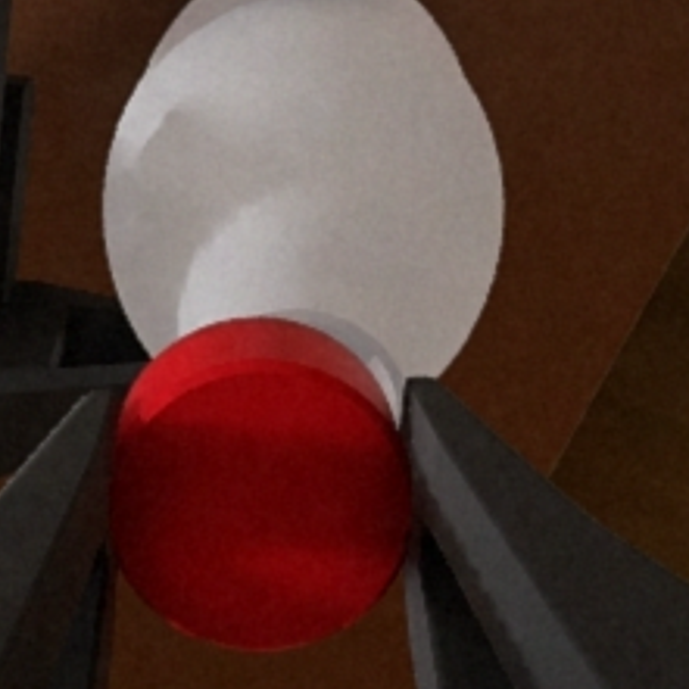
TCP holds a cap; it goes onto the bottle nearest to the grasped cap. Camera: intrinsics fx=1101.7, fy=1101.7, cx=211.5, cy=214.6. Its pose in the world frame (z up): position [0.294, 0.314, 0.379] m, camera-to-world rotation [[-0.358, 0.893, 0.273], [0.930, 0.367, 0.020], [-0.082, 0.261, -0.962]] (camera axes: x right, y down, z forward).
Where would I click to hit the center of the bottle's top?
x=297, y=413
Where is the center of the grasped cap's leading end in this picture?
x=256, y=451
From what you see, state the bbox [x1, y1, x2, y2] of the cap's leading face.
[115, 315, 397, 580]
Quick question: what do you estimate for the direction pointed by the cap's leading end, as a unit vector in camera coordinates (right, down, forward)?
[0.01, -0.18, 0.98]
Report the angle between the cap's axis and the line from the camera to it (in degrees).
23
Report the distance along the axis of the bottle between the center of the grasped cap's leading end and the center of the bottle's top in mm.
2.2 mm
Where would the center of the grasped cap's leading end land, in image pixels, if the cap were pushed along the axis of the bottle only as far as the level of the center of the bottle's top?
x=257, y=442
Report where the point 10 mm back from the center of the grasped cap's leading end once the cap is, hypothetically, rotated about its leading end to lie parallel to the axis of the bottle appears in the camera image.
x=252, y=496
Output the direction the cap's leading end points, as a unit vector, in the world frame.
[0.10, -0.04, -0.99]
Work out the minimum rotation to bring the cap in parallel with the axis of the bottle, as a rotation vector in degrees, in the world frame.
[2, 6, 0]
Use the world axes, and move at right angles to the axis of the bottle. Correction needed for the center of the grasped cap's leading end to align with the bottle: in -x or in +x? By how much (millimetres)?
5.1 mm -x
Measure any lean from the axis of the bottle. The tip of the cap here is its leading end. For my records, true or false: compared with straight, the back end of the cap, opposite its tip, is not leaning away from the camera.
True
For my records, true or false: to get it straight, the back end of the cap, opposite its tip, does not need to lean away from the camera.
False
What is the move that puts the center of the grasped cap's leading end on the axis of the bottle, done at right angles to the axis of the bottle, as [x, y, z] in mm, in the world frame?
[-5.1, 2.8, 0.0]
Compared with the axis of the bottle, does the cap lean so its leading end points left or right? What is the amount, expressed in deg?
4 degrees left
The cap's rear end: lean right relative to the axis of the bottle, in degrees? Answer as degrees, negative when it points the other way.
4
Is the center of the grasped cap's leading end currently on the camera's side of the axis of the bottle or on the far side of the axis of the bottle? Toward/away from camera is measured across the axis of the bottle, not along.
Far side
